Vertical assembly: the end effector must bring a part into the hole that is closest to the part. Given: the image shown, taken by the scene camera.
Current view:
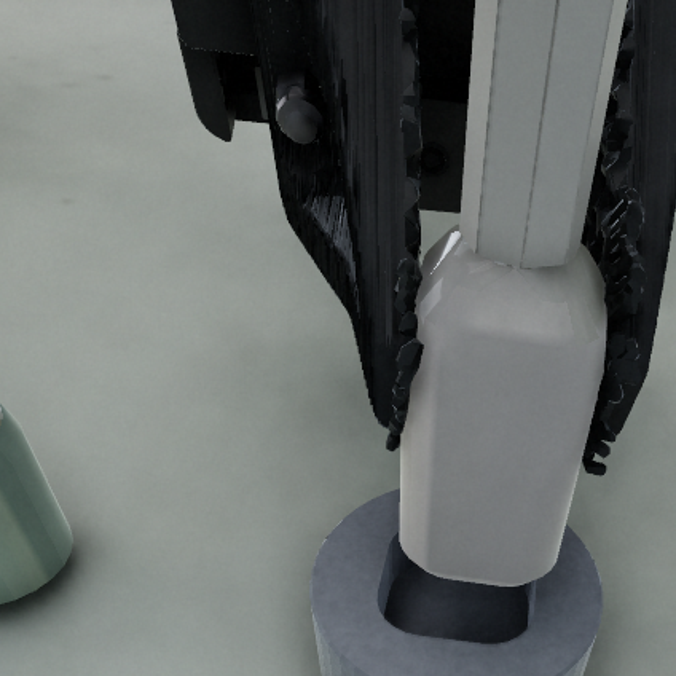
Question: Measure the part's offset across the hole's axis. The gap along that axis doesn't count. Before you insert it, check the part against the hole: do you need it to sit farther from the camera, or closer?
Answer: Closer

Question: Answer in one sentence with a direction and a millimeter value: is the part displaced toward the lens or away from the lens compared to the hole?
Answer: It is displaced 2 mm away from the lens.

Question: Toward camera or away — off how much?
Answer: 2 mm away from the camera.

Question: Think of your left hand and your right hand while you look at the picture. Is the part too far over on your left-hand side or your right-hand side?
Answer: It's too far over on the right-hand side.
